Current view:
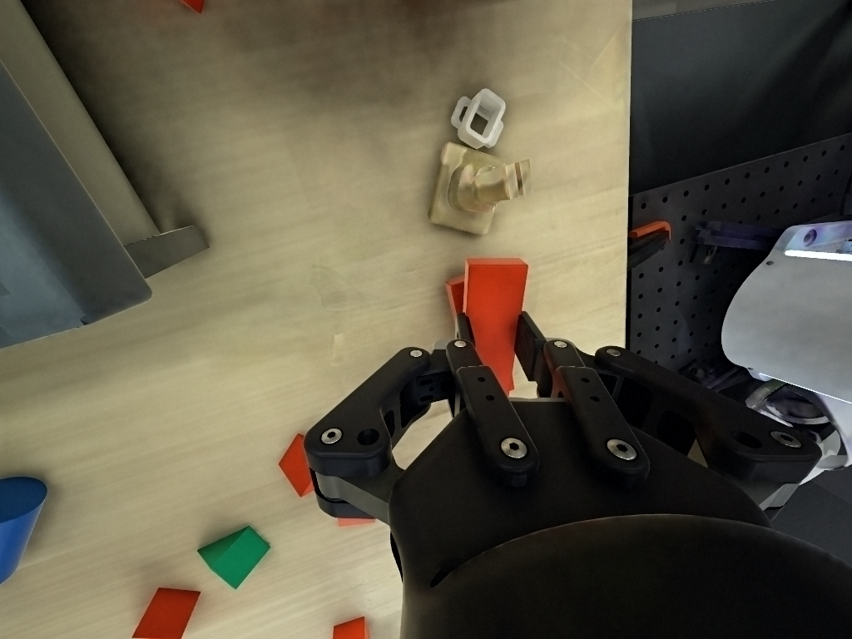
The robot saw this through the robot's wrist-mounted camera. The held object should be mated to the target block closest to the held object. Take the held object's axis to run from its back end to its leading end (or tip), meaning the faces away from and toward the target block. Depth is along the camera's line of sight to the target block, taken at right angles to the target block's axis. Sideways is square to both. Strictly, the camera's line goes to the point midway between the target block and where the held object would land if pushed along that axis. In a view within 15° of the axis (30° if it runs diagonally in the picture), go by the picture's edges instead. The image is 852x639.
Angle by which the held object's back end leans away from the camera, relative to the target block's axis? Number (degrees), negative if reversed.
-4

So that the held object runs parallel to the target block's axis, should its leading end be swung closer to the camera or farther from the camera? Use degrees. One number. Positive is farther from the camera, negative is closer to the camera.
-4

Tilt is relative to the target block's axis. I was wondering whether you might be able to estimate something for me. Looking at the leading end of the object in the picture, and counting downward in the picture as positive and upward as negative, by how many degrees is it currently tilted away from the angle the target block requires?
-13°

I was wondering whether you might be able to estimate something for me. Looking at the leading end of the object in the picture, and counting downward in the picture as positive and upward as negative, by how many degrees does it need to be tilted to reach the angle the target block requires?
+13°

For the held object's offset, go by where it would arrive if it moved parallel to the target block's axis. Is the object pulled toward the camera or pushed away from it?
pulled

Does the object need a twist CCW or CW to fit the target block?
It needs a 13° twist CCW.

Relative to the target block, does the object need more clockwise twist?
No.
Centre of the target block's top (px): x=485, y=342
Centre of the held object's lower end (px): x=486, y=330
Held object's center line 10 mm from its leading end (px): x=489, y=339
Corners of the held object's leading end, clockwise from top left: x=465, y=257, x=520, y=257, x=502, y=389, x=458, y=389
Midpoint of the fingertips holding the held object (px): x=489, y=326
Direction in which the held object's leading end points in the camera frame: [0.00, -0.44, 0.90]
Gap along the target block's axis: 1.22 cm
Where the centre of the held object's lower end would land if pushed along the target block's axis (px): x=478, y=323
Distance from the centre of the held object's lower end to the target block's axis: 1.50 cm
